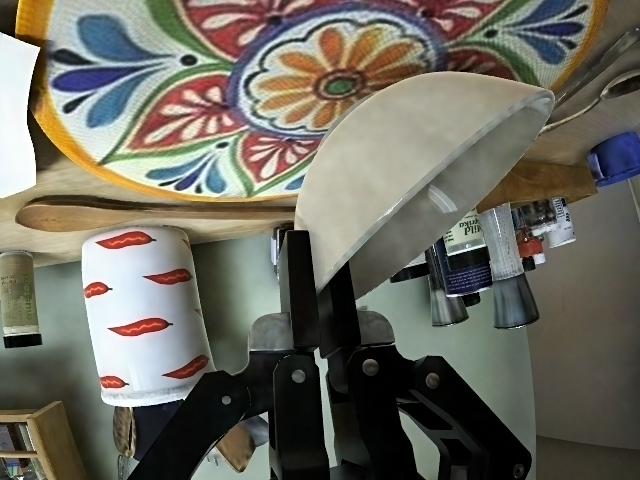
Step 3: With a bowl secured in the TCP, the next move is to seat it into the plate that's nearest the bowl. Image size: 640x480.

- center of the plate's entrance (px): [341, 105]
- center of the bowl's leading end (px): [364, 137]
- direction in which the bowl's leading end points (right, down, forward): [-0.57, -0.77, 0.30]
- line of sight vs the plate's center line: 59°
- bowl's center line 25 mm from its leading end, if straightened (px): [378, 185]
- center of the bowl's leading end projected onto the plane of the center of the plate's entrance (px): [357, 114]
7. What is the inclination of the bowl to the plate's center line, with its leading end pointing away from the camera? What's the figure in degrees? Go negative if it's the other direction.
5
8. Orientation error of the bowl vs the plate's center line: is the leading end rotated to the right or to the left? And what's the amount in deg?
25° left
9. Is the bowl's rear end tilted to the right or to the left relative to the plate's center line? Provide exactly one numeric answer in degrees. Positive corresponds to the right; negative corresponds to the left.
25
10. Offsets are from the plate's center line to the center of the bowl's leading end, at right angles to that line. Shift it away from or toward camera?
Toward
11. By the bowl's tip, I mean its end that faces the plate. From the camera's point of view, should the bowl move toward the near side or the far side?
Toward the near side.
